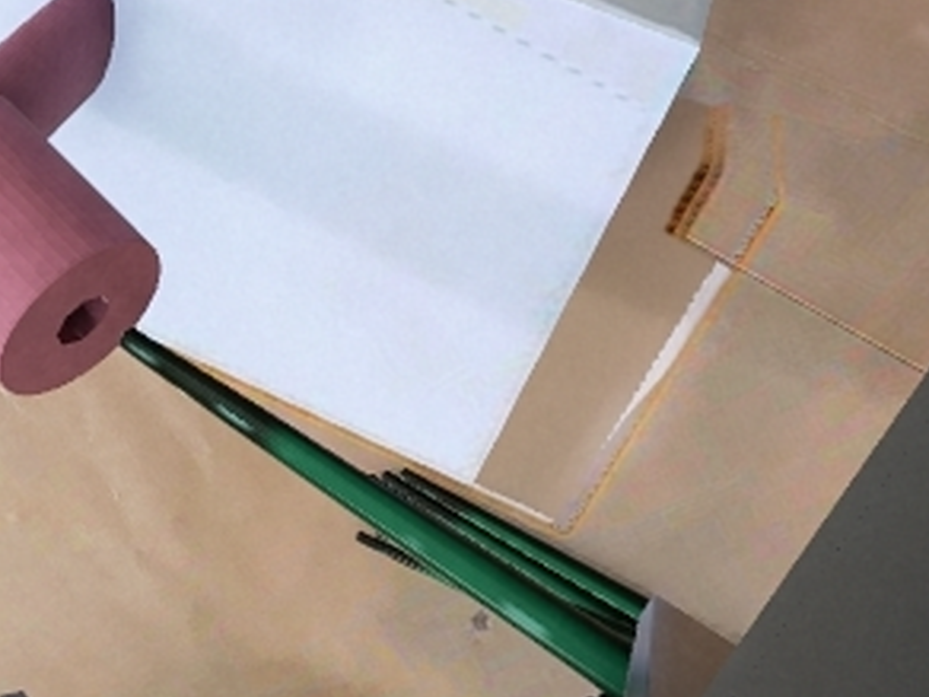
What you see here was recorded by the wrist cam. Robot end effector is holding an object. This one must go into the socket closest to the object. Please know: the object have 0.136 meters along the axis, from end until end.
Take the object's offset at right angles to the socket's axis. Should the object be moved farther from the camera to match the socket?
No
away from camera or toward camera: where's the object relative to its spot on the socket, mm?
away from camera, 2.3 mm
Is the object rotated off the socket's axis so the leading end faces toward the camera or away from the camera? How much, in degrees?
6° toward
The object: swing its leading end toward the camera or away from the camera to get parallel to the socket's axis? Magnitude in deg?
6° away
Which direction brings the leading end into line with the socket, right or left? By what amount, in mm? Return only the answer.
2.7 mm left
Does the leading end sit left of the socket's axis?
No
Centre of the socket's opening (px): (83, 320)
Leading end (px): (121, 333)
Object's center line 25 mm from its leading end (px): (266, 431)
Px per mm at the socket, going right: 7.2
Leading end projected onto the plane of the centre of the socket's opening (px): (102, 313)
